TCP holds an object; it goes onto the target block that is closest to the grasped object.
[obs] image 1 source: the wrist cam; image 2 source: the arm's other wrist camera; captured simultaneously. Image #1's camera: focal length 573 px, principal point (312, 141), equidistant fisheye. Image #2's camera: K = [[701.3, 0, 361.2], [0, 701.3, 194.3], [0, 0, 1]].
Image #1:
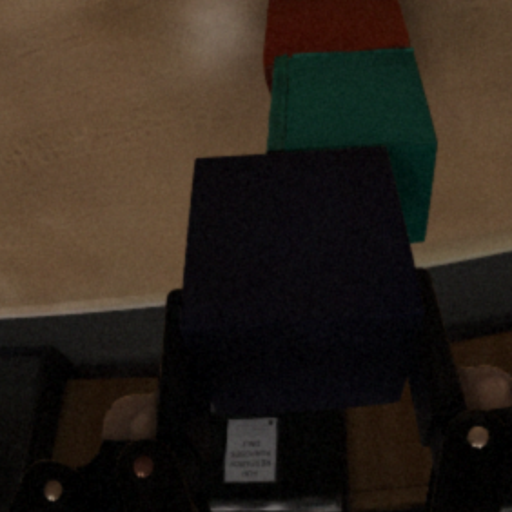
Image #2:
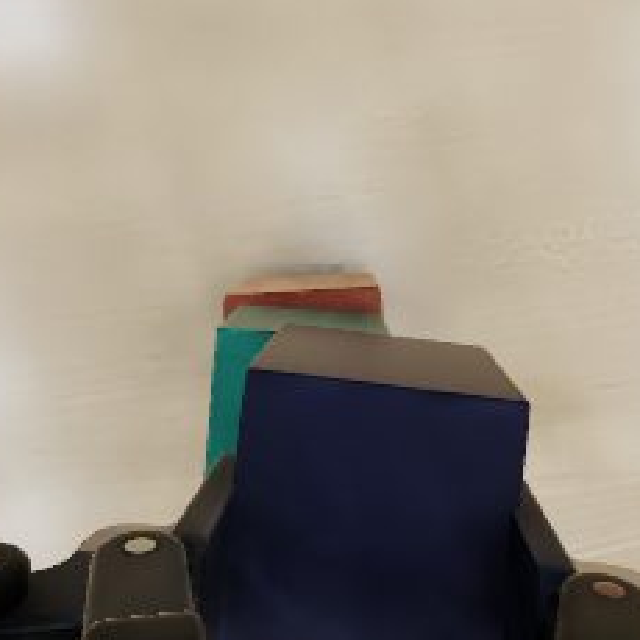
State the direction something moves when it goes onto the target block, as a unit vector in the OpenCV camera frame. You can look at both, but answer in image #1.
[-0.01, -0.67, 0.74]
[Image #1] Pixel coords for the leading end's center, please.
(294, 214)
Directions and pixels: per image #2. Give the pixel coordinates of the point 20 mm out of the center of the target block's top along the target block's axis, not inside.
(298, 451)
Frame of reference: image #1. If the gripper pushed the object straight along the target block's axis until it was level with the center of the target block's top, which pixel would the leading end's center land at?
(294, 203)
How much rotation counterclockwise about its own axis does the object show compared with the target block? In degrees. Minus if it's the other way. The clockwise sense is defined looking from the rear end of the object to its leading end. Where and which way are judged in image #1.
-3
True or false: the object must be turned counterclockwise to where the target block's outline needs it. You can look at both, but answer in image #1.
True
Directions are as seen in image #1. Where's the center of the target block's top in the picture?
(353, 202)
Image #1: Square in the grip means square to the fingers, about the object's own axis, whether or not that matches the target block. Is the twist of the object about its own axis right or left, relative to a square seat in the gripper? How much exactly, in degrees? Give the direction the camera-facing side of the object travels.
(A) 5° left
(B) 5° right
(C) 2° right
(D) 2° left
C
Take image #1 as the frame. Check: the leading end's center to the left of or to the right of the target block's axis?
Left
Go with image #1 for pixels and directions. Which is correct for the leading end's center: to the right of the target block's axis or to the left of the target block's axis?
Left
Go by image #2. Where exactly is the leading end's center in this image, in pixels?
(371, 435)
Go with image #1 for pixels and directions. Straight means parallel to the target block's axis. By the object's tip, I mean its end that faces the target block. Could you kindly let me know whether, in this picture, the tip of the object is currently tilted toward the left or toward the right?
The tip is tilted toward the left.
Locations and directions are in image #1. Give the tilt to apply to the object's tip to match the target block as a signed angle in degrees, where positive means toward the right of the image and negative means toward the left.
+3°
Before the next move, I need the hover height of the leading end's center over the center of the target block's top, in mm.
4
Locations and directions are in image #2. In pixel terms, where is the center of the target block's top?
(302, 424)
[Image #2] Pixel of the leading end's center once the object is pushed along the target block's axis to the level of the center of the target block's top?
(370, 430)
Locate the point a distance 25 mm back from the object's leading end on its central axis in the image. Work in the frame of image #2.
(372, 474)
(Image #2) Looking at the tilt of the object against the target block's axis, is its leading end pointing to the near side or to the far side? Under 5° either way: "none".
none
